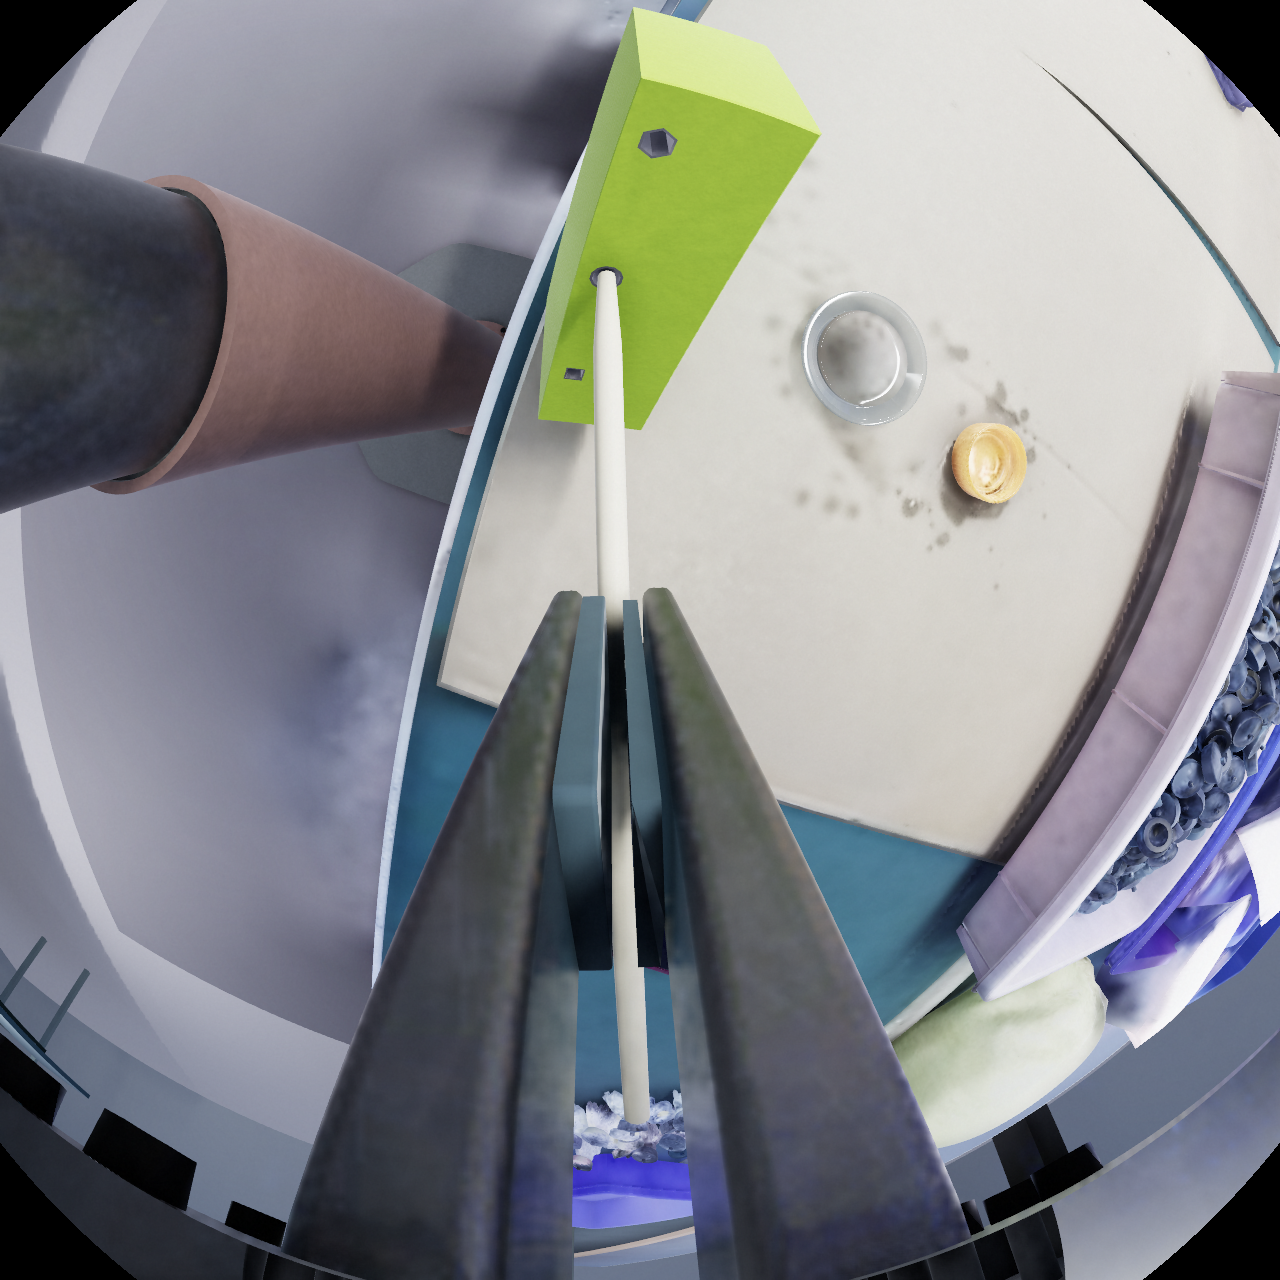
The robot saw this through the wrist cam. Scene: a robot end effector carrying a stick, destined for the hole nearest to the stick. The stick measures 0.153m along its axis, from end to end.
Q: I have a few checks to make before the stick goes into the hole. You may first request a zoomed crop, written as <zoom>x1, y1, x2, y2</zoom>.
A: <zoom>520, 200, 730, 410</zoom>
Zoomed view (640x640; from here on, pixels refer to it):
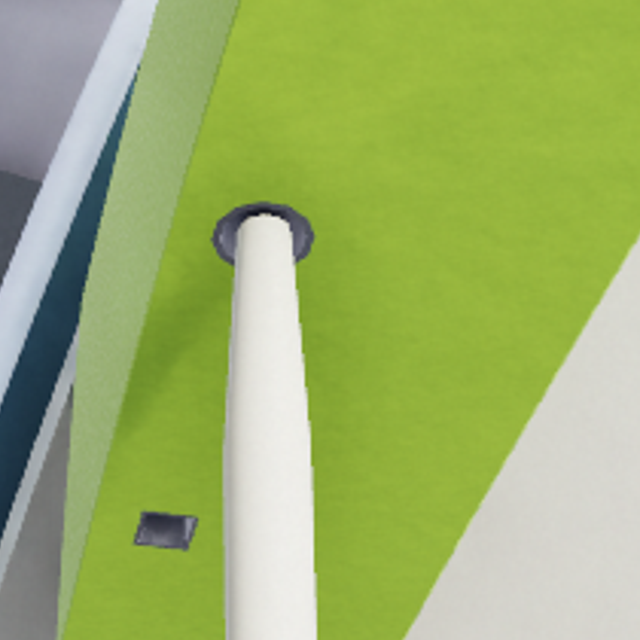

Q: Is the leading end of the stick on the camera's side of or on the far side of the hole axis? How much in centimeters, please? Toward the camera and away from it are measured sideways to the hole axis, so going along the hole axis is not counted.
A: 0.41 cm to the camera's side

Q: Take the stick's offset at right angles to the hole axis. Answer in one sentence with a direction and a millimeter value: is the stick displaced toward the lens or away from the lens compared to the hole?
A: It is displaced 4.1 mm toward the lens.

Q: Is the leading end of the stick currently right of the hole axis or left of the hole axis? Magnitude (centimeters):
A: 0.00 cm

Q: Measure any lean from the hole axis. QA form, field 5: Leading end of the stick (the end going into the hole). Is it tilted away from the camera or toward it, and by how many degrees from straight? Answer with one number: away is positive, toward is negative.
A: -5°
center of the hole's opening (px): (263,238)
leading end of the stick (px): (263,227)
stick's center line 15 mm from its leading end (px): (266,407)
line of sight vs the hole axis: 42°
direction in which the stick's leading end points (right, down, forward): [-0.04, -0.99, 0.11]
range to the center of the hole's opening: 11.8 cm
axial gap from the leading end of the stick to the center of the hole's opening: 0.35 cm
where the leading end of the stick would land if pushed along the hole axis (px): (263,193)
